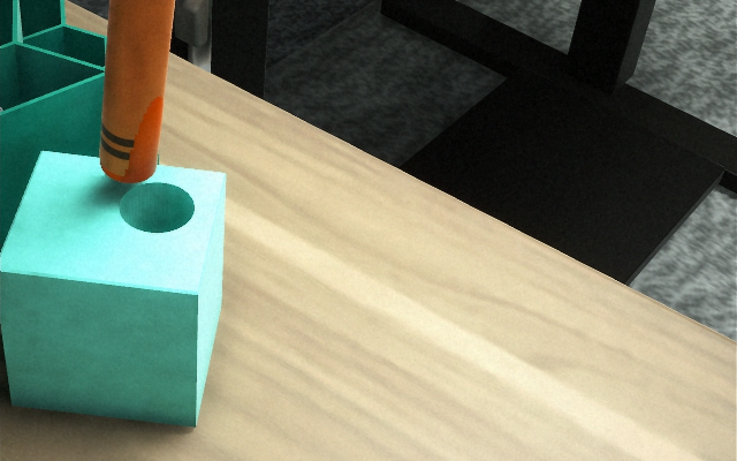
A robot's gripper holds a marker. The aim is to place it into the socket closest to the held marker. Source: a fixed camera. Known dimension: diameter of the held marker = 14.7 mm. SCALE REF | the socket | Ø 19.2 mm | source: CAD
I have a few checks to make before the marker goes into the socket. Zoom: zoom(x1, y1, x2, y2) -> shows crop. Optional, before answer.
zoom(0, 0, 340, 340)
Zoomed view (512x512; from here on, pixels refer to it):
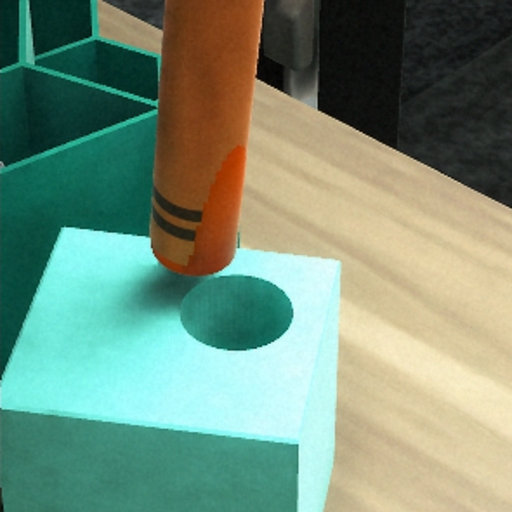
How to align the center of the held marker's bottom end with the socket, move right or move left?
Right
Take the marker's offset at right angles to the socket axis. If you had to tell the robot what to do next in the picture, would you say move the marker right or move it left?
I'd say move it right.
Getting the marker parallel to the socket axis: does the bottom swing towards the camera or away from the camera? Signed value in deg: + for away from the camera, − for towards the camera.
-4
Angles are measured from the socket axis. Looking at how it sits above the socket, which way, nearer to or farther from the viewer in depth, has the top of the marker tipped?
Toward the viewer
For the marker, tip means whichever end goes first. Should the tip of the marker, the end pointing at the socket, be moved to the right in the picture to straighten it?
Yes
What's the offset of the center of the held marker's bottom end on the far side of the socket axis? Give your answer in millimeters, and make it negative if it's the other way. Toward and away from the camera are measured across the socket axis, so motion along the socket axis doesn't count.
+8.0
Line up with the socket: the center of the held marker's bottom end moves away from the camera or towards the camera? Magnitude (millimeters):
Towards, 8.0 mm
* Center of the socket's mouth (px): [236, 312]
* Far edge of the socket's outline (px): [235, 274]
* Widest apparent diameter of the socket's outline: 114 px
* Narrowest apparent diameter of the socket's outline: 76 px
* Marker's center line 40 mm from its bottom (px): [209, 63]
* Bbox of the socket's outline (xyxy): [179, 274, 293, 350]
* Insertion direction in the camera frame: [-0.10, 0.72, 0.68]
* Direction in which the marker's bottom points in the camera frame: [-0.20, 0.68, 0.71]
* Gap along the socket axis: 7.6 mm
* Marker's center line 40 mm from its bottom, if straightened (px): [187, 52]
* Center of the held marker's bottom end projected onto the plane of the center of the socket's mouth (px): [194, 281]
